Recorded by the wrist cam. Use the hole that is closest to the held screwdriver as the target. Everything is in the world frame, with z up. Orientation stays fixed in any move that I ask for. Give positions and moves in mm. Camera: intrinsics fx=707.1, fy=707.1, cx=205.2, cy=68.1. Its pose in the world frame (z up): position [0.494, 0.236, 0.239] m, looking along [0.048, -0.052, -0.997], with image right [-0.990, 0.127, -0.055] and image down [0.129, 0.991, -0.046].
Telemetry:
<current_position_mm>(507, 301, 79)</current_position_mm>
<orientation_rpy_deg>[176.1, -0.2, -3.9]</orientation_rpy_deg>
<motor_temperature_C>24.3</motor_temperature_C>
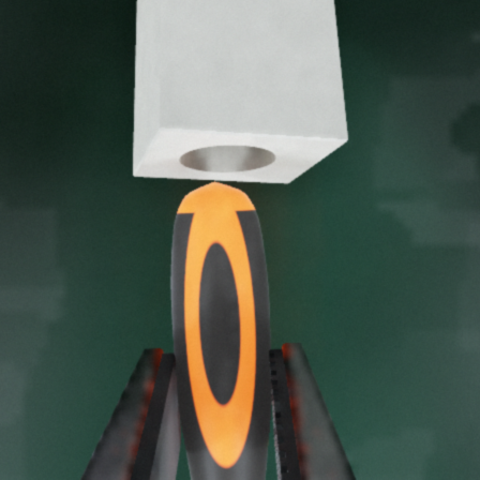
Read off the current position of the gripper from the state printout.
(507, 301, 79)
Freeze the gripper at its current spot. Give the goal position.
(507, 301, 79)
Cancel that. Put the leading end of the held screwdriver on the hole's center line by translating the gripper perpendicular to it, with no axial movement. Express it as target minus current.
(-3, 1, -3)
